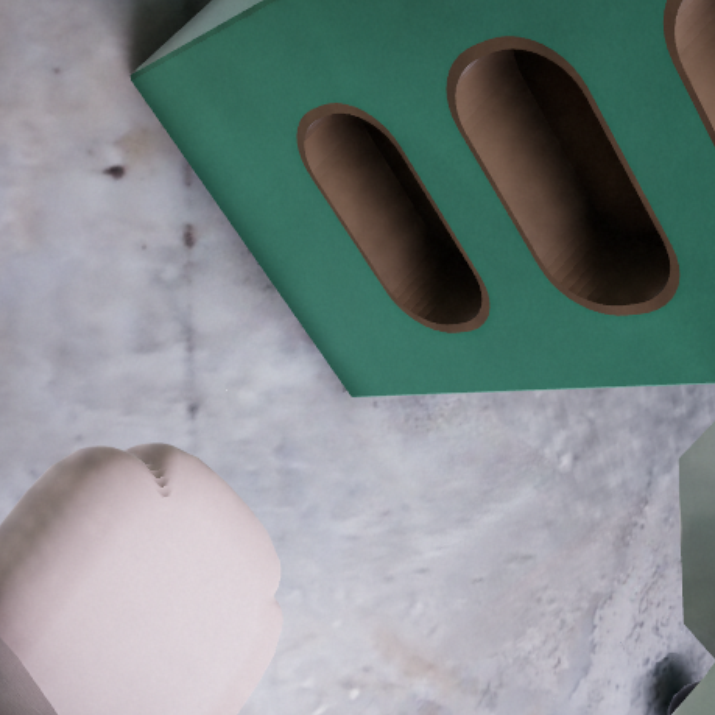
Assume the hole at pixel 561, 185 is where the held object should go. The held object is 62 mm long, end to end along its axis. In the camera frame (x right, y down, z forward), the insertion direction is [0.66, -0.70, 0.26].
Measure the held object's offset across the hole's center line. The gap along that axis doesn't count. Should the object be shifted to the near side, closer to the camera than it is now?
Yes
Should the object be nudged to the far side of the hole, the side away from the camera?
No
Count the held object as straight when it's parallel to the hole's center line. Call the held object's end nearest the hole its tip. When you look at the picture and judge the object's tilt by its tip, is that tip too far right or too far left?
The tip is too far left.
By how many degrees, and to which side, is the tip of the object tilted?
6° to the left
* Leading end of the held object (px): (218, 487)
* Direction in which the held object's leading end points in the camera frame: [0.58, -0.77, 0.27]
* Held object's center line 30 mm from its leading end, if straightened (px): (72, 644)
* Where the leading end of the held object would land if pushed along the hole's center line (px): (478, 207)
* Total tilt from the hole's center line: 6 degrees
